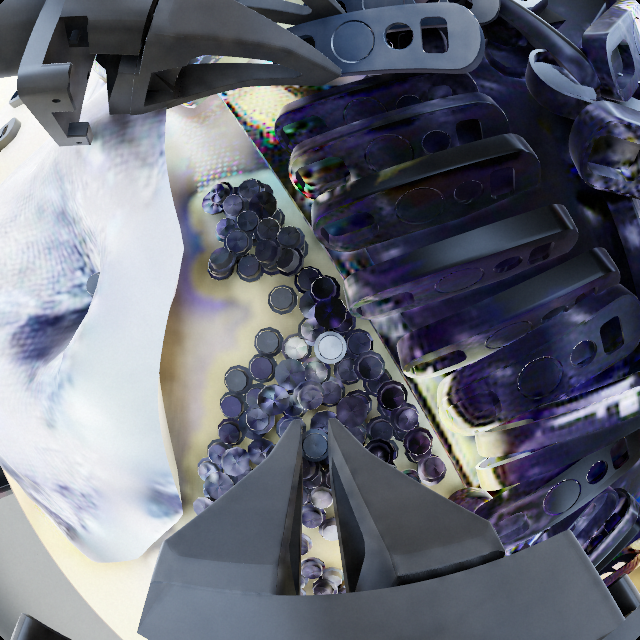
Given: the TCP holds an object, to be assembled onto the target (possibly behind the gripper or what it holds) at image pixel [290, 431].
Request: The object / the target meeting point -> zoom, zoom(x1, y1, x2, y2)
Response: zoom(250, 380, 380, 510)
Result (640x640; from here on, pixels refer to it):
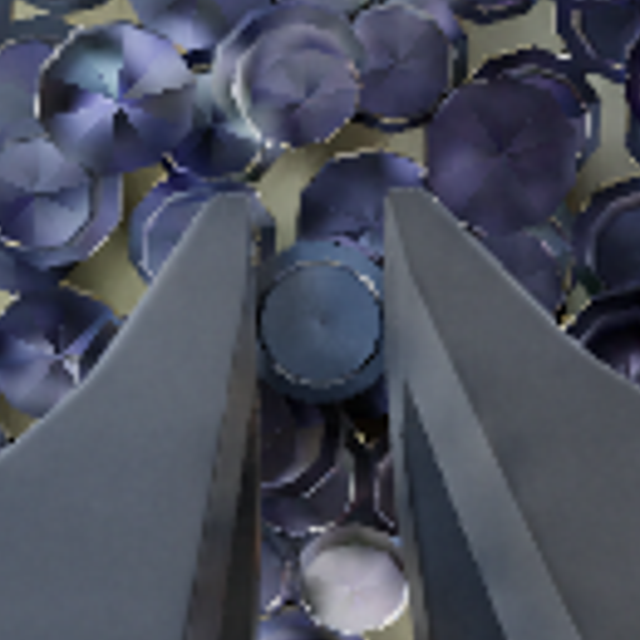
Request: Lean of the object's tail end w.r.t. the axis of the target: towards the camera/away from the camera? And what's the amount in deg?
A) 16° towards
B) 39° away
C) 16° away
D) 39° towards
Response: A
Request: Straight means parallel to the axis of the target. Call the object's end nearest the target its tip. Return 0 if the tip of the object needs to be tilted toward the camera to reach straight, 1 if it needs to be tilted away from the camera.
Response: 0
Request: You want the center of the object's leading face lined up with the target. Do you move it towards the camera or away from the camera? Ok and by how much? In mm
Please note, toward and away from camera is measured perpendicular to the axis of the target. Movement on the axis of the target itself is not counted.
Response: towards, 1.9 mm
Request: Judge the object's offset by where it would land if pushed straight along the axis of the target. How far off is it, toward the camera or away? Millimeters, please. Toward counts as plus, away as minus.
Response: -1.9 mm
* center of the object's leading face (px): (318, 321)
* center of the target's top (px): (198, 253)
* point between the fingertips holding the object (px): (318, 254)
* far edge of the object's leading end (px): (302, 400)
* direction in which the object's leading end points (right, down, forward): [-0.05, 0.37, 0.93]
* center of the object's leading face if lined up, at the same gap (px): (191, 272)
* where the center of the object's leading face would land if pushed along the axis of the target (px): (319, 300)
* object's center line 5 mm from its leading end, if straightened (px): (317, 339)
